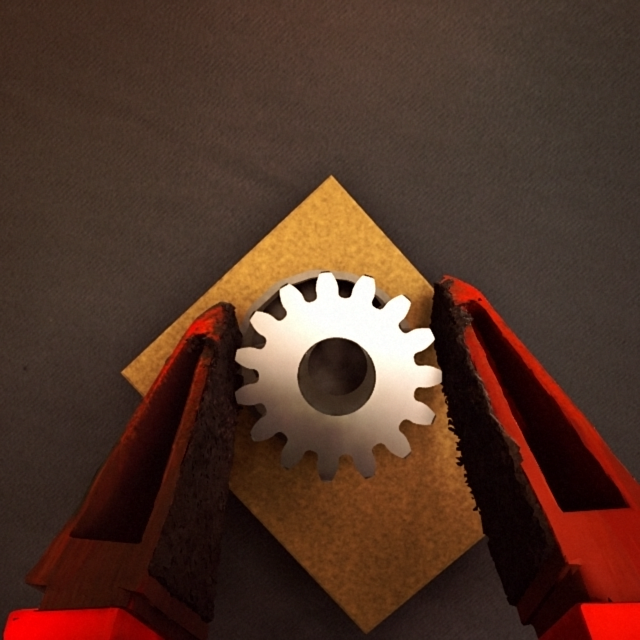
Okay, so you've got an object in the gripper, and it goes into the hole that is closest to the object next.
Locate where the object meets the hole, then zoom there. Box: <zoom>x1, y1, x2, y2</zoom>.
<zoom>170, 170, 520, 520</zoom>
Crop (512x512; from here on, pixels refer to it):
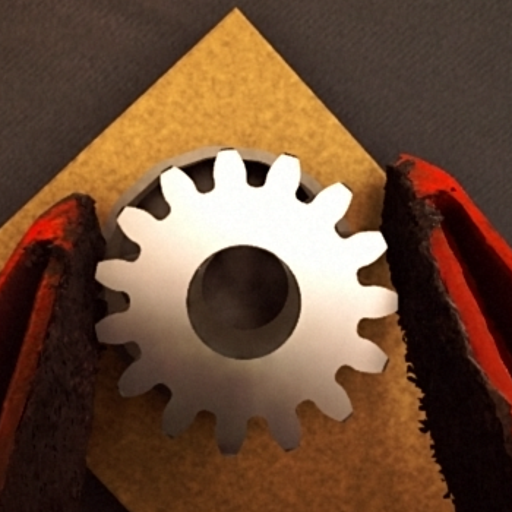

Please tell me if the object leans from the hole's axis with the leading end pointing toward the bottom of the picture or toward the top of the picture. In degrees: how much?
5 degrees down

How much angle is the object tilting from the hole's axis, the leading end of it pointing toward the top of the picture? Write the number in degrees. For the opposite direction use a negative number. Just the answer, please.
-5

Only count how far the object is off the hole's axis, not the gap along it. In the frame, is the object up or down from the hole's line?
It's down from the line in the frame.

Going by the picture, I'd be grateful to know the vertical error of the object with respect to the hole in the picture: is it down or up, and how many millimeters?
Down, 0.8 mm

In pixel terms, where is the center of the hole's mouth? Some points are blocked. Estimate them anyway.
[225, 279]

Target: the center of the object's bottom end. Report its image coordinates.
[245, 286]

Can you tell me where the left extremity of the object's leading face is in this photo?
[124, 285]

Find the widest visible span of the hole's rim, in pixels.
244

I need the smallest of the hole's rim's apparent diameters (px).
240

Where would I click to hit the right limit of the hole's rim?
[348, 280]

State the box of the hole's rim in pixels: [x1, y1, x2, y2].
[104, 157, 348, 398]

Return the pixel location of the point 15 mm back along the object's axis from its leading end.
[244, 294]

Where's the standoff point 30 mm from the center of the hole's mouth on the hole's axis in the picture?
[220, 316]

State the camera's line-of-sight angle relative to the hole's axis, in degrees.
9

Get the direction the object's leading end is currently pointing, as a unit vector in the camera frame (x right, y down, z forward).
[0.05, 0.01, 1.00]

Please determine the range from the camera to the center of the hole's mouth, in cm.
11.9 cm

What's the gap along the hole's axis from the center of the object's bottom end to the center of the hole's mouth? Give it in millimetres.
Unclear when looking along the axis: probably 0 to 8 mm. A side view would help.

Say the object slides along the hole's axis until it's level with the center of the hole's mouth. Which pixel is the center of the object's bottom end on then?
[245, 284]

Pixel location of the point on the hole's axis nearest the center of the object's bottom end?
[224, 281]
